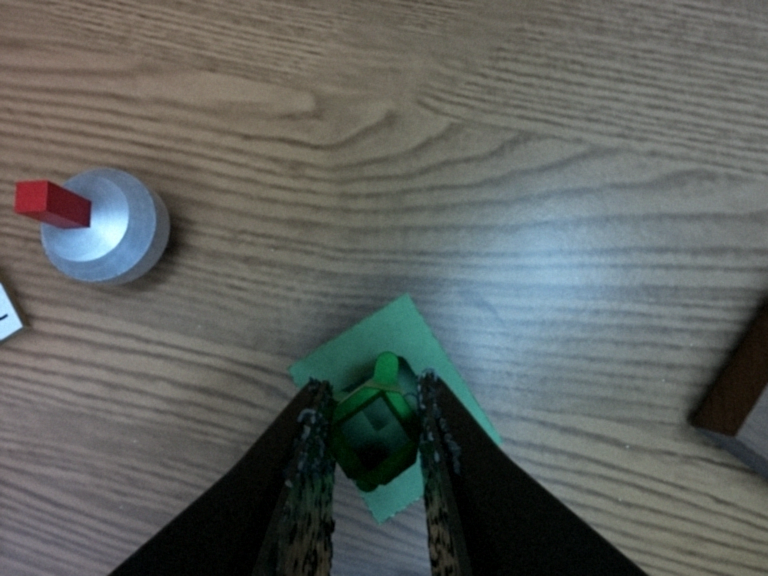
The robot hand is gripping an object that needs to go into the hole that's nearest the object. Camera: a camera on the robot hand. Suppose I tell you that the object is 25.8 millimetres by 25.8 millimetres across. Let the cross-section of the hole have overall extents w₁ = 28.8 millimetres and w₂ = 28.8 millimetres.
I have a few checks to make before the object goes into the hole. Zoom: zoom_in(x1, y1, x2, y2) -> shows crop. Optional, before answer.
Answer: zoom_in(290, 310, 530, 550)
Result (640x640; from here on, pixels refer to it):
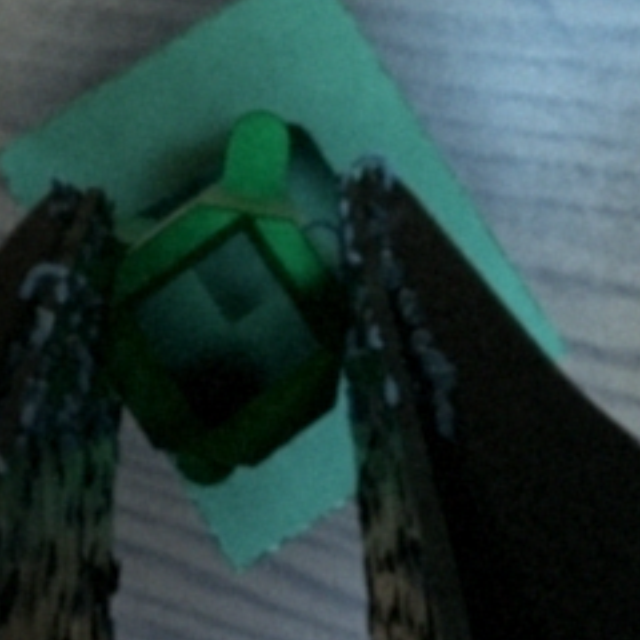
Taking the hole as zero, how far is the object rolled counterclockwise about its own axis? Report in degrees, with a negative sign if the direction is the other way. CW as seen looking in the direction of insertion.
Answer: 3
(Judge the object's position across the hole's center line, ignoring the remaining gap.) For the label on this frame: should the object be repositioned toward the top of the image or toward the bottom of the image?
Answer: Bottom
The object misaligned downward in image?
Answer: No
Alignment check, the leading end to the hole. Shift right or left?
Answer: Right
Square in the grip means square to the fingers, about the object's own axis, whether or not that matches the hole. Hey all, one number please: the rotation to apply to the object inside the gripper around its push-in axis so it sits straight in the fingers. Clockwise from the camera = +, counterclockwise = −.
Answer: 32°
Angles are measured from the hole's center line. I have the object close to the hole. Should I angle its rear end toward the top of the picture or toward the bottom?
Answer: Bottom
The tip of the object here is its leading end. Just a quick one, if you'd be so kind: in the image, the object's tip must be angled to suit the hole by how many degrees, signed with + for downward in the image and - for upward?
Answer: -2°
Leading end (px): (241, 260)
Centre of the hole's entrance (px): (261, 276)
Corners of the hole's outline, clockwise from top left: (100, 238), (297, 112), (425, 315), (224, 447)
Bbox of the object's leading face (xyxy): [88, 104, 397, 424]
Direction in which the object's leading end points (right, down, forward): [0.02, 0.17, 0.98]
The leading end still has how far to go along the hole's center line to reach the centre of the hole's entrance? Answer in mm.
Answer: Unclear from nearly end-on: roughly 0 to 13 mm. A look from the side would help.
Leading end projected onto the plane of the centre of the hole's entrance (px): (243, 251)
